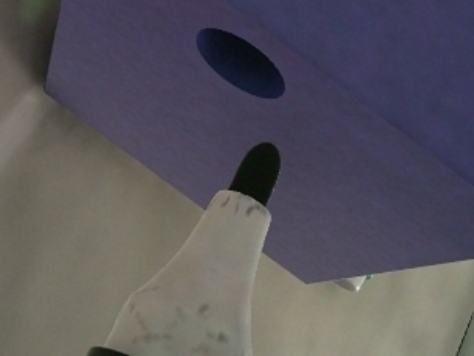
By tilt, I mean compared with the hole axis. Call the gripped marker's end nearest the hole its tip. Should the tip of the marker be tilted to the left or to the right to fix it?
The tip should be tilted to the right.
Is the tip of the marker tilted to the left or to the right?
The tip is tilted to the left.
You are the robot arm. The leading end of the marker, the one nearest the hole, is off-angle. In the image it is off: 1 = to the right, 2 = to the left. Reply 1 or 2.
2
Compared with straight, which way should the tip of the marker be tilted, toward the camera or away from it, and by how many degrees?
Toward the camera, 4°
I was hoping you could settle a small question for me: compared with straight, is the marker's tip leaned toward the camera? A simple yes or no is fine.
No
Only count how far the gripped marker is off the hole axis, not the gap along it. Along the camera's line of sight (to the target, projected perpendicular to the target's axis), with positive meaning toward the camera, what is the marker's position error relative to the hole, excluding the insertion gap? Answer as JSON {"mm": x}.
{"mm": 4.7}
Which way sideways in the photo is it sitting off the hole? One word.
right
